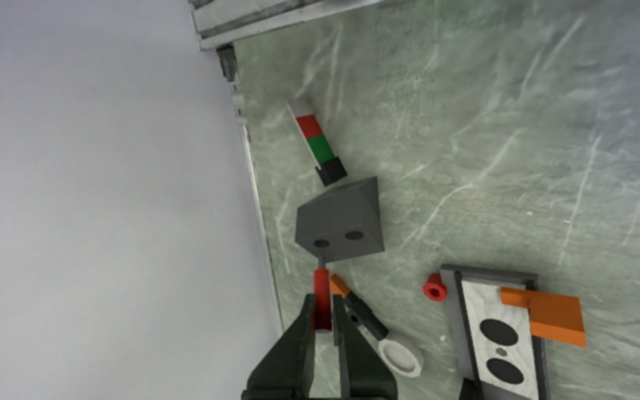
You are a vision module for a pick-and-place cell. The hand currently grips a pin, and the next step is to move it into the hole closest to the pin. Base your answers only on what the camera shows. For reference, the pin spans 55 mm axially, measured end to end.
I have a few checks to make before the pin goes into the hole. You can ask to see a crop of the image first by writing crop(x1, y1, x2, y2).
crop(270, 220, 390, 340)
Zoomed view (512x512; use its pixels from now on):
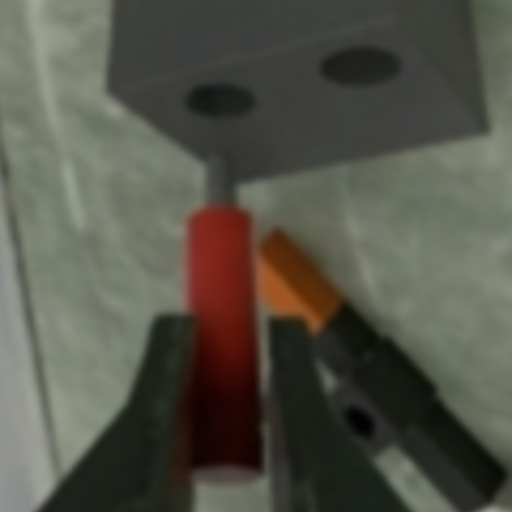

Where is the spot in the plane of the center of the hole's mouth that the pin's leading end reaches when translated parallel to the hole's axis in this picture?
(221, 104)

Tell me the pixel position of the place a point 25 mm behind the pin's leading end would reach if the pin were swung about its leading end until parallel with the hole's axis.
(219, 289)

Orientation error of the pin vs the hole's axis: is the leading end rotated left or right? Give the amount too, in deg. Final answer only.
1° left

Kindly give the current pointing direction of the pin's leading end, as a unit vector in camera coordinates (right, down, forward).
[-0.01, -0.76, 0.65]

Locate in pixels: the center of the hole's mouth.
(219, 101)

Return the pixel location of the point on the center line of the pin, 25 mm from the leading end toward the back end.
(222, 285)

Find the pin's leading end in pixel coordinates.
(220, 155)

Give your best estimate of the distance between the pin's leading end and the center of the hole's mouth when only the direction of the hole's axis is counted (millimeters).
10.4

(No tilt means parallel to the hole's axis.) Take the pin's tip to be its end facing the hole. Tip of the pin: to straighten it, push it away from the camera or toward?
Toward

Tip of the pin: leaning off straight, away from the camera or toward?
Away
